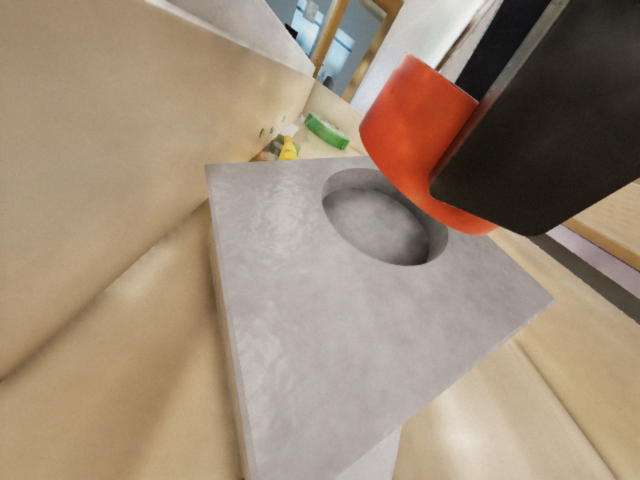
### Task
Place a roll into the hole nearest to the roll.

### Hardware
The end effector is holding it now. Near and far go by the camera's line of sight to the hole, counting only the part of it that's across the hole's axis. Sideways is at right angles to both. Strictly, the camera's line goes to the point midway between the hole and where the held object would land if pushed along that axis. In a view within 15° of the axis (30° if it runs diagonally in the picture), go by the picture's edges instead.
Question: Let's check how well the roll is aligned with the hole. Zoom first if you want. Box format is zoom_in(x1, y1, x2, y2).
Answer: zoom_in(250, 20, 560, 330)
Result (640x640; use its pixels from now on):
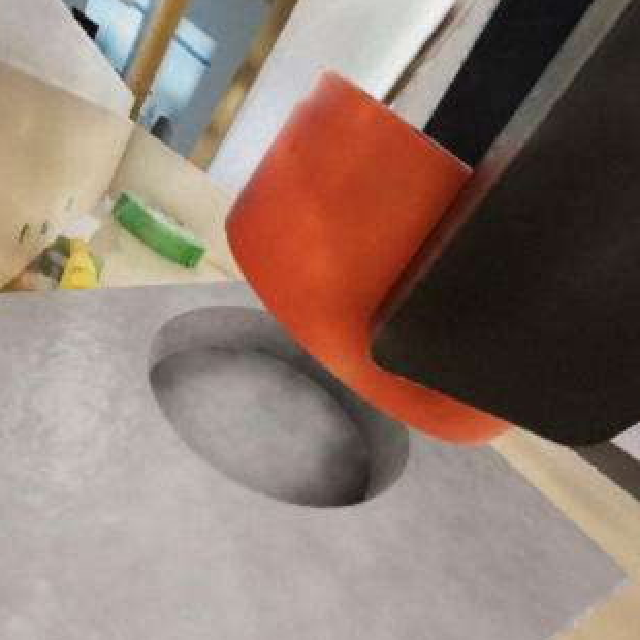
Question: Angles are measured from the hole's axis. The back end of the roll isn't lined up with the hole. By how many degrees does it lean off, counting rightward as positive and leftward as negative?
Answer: +11.4°
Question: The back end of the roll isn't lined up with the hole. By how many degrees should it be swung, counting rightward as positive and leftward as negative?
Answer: -11.4°
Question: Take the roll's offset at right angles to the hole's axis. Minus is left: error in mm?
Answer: 4.5 mm
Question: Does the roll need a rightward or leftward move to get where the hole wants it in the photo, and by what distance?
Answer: Leftward, 4.5 mm
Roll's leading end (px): (359, 312)
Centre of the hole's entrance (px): (278, 386)
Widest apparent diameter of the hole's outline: 282 px
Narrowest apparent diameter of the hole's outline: 173 px
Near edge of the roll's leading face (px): (331, 376)
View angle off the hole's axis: 54.9 degrees
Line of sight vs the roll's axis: 75.8 degrees
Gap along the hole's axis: 18.0 mm
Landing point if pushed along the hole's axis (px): (302, 392)
